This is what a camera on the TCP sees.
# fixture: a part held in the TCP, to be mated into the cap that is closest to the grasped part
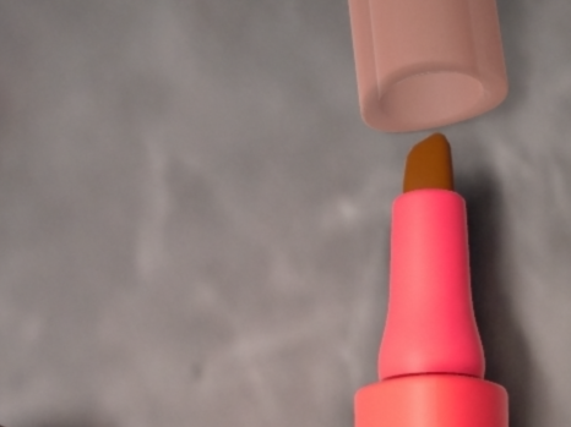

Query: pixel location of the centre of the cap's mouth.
x=430, y=99

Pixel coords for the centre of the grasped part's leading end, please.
x=432, y=132

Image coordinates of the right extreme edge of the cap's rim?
x=482, y=91

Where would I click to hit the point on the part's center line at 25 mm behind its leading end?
x=435, y=374

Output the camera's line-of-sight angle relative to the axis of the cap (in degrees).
65 degrees

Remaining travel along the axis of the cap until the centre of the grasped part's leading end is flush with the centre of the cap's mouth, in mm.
4.3 mm

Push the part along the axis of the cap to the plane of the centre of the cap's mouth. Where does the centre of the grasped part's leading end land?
x=427, y=91

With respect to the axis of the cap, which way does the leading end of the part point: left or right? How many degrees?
right, 6 degrees

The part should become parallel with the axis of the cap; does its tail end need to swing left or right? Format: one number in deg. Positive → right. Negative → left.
6

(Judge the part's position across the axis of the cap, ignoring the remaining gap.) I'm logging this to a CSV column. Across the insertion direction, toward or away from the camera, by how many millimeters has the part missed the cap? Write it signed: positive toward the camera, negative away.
1.9

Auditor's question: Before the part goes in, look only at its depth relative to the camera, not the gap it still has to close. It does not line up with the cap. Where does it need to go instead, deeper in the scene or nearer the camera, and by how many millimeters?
Deeper in the scene, 1.9 mm
